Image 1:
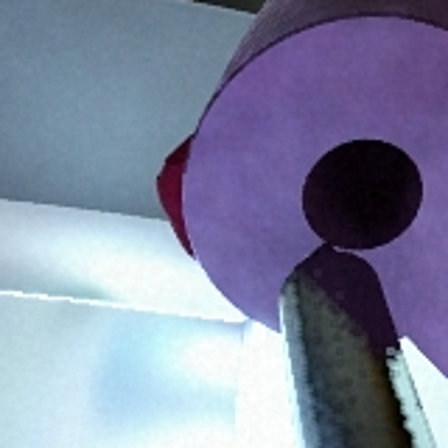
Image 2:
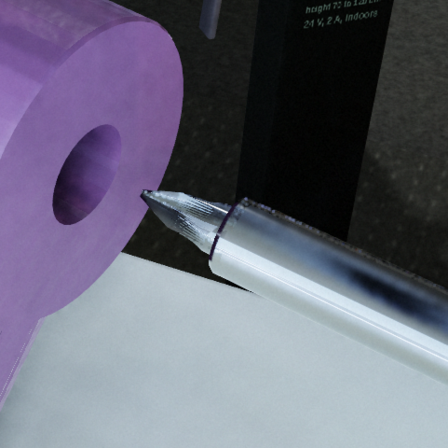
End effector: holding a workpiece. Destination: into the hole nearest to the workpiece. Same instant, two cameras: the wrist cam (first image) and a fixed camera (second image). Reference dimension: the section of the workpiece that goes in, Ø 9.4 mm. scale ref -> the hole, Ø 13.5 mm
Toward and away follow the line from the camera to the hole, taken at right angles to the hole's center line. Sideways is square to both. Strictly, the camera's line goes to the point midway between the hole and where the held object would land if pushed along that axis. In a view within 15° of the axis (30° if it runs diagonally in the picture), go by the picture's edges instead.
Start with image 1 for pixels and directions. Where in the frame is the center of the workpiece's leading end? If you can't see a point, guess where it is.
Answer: (321, 249)
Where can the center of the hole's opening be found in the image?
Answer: (362, 196)
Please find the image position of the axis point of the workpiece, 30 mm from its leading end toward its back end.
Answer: (356, 418)
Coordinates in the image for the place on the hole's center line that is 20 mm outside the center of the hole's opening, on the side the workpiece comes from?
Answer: (363, 294)
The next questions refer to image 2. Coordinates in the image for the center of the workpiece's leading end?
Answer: (142, 193)
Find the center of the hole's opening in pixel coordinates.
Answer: (87, 175)
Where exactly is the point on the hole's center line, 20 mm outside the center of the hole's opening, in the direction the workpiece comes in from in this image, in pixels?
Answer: (223, 247)
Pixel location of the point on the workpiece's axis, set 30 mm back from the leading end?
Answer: (381, 306)
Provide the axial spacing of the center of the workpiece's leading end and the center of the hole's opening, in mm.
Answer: 9.6 mm
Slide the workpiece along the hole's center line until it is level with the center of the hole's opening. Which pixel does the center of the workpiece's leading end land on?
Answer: (77, 159)
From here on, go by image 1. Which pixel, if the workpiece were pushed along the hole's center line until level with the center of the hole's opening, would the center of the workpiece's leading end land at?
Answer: (324, 205)
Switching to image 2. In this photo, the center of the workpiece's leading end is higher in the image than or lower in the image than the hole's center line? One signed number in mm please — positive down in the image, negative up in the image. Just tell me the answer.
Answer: -1.1
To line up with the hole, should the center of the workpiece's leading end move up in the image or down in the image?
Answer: Down
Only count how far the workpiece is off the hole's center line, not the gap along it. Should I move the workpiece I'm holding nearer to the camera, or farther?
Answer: I should move it farther.
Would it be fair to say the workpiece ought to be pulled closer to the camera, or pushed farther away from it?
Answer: pushed
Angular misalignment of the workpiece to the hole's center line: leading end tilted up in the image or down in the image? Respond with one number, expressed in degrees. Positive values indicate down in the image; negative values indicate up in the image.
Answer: 2
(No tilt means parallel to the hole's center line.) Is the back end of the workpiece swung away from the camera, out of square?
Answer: Yes
